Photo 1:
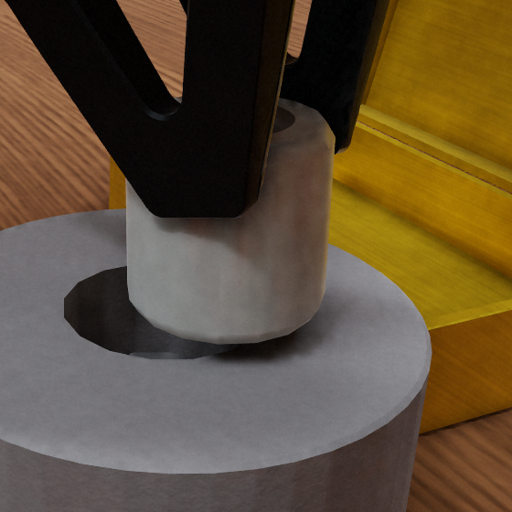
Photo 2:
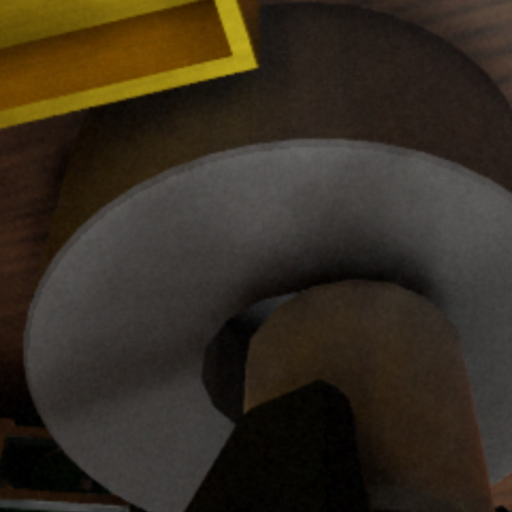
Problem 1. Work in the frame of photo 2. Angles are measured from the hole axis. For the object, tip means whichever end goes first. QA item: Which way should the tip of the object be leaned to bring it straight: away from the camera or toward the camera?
The tip should be leaned 2° away from the camera.

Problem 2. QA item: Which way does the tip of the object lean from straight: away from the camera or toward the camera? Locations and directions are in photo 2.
The tip leans 2° toward the camera.

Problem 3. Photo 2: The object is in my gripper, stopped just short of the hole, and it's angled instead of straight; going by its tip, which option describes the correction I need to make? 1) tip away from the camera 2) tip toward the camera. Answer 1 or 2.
1

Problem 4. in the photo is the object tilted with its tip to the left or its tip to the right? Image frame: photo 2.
right

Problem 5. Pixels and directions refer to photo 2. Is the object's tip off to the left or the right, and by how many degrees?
The right, 2°

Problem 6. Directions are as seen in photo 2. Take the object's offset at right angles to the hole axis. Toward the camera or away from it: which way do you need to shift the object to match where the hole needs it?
Away

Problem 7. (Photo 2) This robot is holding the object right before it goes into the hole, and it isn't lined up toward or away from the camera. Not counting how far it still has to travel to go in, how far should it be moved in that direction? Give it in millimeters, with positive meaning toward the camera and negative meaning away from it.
-8 mm

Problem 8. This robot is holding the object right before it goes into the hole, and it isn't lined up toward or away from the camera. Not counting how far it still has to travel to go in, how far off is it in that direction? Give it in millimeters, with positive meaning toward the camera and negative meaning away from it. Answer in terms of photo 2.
+8 mm

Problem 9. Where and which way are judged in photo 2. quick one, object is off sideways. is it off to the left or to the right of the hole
to the right
